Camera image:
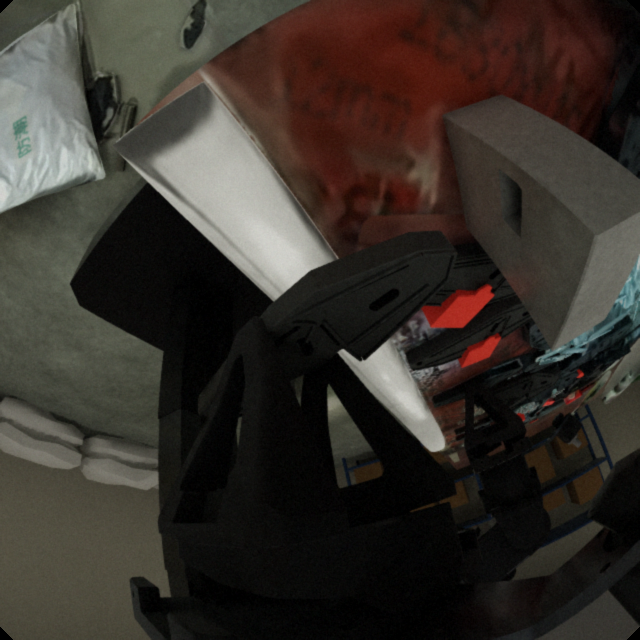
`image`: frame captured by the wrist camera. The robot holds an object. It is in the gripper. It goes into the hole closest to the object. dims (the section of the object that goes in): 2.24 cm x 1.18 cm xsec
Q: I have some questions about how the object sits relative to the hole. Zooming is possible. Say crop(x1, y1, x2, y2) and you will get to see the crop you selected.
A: crop(240, 20, 630, 410)
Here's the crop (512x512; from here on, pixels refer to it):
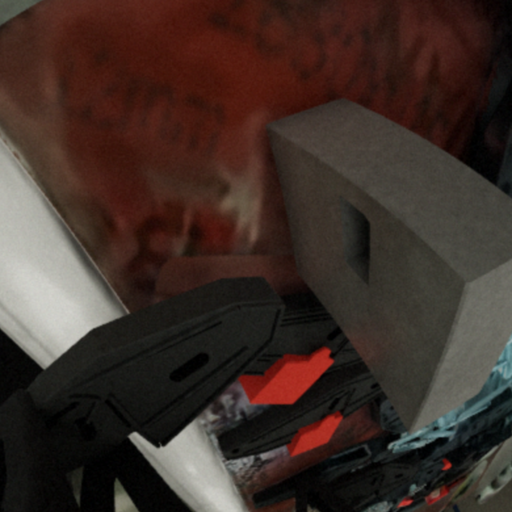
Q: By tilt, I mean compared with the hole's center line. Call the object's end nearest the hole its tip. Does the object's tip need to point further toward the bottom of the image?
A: Yes
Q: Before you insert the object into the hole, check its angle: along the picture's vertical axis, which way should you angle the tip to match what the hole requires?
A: Down
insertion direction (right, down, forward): [0.87, -0.41, -0.26]
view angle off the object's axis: 88 degrees
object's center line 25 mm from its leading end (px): (197, 347)
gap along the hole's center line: 26.8 mm
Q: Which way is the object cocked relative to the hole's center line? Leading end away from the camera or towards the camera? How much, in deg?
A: 10 degrees towards
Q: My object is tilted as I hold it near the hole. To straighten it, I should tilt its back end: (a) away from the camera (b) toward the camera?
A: b
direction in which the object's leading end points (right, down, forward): [0.72, -0.54, -0.44]
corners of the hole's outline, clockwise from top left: (339, 194), (369, 219), (368, 286), (343, 259)
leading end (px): (275, 291)
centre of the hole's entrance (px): (355, 241)
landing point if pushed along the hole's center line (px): (360, 251)
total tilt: 15 degrees
